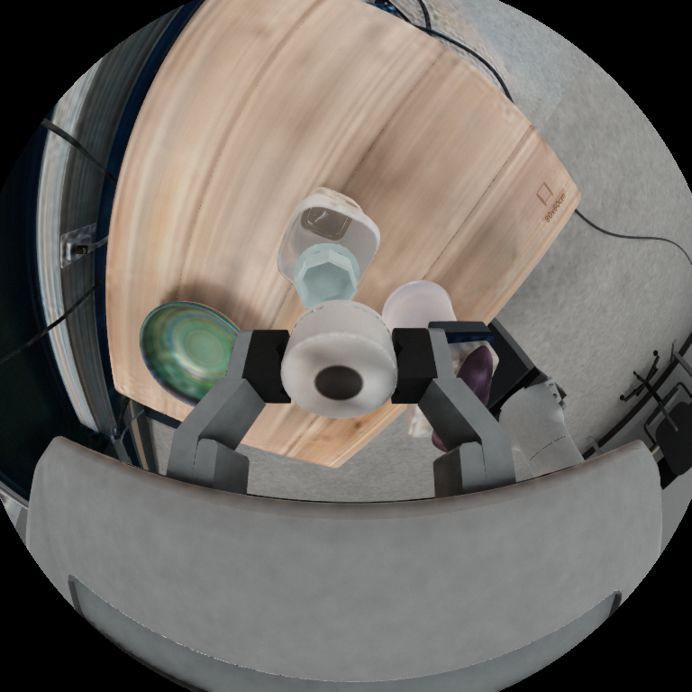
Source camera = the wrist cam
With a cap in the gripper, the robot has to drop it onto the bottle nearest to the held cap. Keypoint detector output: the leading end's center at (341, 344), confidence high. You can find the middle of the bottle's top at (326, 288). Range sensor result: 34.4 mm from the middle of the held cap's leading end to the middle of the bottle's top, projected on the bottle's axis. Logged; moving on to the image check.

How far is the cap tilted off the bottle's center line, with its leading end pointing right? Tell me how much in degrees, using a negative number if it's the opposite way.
+4
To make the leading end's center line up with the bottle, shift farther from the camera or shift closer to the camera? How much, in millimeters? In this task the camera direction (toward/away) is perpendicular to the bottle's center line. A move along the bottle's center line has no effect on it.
Closer, 3.6 mm
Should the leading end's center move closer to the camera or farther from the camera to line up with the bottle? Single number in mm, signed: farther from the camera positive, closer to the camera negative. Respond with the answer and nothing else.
-3.6
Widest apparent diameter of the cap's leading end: 101 px
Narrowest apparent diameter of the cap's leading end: 81 px
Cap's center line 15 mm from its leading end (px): (339, 377)
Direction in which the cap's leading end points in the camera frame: [0.02, -0.60, 0.80]
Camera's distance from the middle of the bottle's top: 10.9 cm
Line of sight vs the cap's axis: 36°
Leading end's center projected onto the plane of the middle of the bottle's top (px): (337, 295)
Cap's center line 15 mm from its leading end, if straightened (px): (343, 378)
